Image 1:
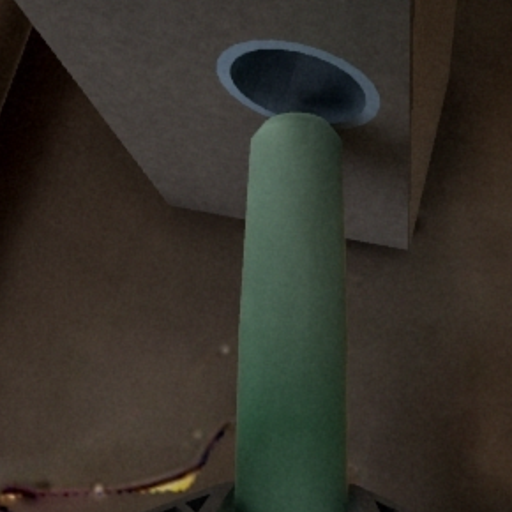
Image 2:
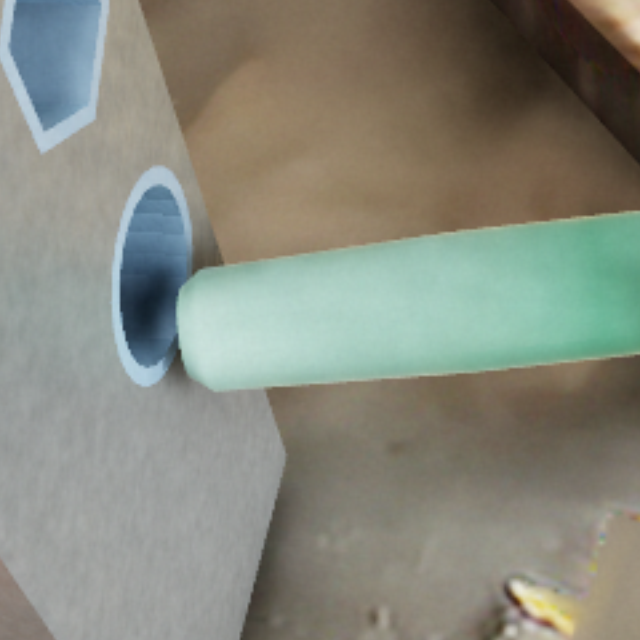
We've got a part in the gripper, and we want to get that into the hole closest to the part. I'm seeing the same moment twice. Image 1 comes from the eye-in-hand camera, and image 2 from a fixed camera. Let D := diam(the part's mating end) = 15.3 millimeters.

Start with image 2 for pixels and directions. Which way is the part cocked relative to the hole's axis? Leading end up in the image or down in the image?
Down

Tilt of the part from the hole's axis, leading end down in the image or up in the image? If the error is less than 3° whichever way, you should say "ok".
Down

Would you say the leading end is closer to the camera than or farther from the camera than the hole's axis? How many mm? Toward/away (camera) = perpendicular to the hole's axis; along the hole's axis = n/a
6 mm farther

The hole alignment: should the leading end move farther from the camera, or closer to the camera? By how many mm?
6 mm closer

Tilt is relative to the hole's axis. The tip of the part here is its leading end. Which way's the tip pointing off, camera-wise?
Toward the camera.

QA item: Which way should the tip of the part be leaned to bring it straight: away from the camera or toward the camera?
The tip should be leaned 8° away from the camera.
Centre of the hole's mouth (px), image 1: [297, 89]
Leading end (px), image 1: [296, 122]
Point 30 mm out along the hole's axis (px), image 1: [245, 286]
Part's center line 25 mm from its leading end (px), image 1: [293, 278]
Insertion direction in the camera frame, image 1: [0.24, -0.96, 0.16]
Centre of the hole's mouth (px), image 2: [155, 276]
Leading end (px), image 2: [178, 332]
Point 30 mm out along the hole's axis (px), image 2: [423, 294]
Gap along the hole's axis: 1 mm
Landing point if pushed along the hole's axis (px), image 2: [171, 332]
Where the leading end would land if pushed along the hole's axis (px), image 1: [297, 117]

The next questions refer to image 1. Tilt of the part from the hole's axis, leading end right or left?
Left

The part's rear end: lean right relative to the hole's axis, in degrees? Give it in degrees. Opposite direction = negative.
13
